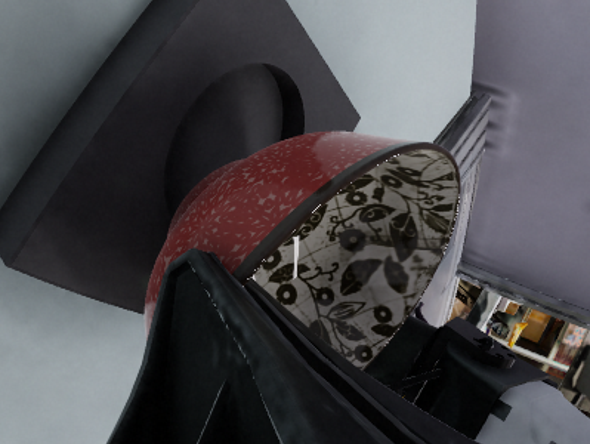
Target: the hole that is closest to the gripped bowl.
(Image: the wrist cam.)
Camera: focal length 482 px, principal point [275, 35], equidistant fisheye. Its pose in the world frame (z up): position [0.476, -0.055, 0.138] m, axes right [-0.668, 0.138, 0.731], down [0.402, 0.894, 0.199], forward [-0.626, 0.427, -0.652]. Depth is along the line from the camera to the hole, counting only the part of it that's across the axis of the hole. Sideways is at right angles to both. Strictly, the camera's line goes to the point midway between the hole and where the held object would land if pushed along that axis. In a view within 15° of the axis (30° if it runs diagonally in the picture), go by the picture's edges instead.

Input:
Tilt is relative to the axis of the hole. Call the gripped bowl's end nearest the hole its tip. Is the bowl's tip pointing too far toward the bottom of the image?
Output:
No
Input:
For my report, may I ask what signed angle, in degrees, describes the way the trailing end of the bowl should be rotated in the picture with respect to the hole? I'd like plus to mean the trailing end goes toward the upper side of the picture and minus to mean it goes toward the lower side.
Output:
+8°
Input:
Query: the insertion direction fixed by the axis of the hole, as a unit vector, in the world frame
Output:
[0.00, 0.00, -1.00]
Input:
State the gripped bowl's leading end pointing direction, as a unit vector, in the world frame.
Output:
[-0.13, -0.04, -0.99]
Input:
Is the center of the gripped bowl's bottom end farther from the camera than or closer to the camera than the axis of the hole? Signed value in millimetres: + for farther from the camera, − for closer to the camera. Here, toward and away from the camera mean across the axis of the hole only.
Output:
-0.6
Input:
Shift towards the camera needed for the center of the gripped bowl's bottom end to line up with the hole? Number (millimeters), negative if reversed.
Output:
-0.6
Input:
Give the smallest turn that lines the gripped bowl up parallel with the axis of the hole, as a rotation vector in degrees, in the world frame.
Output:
[2, -8, 0]
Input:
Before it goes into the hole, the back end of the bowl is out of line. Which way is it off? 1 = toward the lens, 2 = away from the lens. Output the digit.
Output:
1
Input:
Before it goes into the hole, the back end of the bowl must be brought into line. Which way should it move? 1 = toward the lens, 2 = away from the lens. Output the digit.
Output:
2
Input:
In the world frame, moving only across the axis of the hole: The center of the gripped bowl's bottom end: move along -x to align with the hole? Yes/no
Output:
yes
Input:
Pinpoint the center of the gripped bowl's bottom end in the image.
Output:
[229, 220]
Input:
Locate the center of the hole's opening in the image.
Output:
[242, 156]
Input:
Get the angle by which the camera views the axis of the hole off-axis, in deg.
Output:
51°
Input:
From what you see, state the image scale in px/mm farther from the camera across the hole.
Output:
1.7
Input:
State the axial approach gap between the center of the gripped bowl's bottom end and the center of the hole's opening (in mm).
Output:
10.6 mm
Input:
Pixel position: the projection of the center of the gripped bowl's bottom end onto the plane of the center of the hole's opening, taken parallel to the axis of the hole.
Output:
[210, 208]
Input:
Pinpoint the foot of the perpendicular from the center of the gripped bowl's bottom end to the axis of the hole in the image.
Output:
[262, 166]
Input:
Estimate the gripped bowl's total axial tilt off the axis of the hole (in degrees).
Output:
8°
